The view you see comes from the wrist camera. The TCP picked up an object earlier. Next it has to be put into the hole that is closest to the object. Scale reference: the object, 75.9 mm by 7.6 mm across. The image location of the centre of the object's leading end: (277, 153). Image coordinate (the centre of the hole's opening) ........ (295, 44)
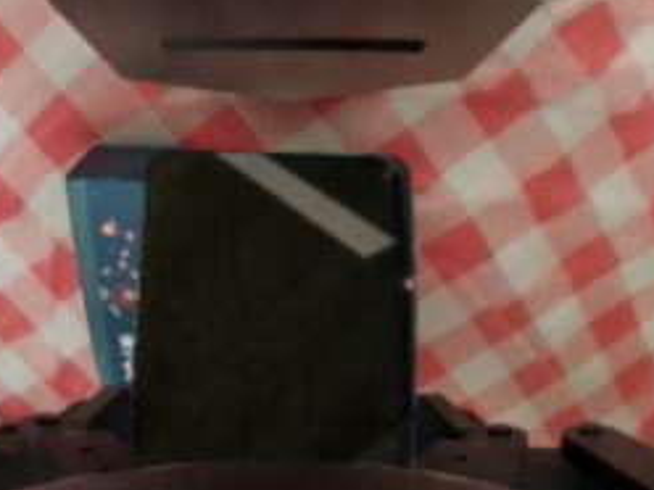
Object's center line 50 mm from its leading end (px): (274, 330)
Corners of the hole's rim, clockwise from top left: (159, 39), (430, 40), (421, 52), (166, 51)
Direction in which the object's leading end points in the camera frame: [0.03, -0.93, 0.37]
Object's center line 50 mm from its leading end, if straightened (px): (275, 328)
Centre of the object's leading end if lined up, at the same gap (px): (295, 153)
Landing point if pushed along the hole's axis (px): (278, 44)
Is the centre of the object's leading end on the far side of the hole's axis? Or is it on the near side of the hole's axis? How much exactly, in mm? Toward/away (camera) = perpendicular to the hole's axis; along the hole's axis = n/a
Unclear from this view: somewhere between 3.0 mm to the near side and 7.0 mm to the far side. A closer look or another angle would help.
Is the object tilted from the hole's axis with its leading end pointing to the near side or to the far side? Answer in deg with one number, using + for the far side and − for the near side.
12.7
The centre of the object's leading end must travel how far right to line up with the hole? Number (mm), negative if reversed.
5.0
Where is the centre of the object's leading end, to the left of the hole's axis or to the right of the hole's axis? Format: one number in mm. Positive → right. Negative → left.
-5.0
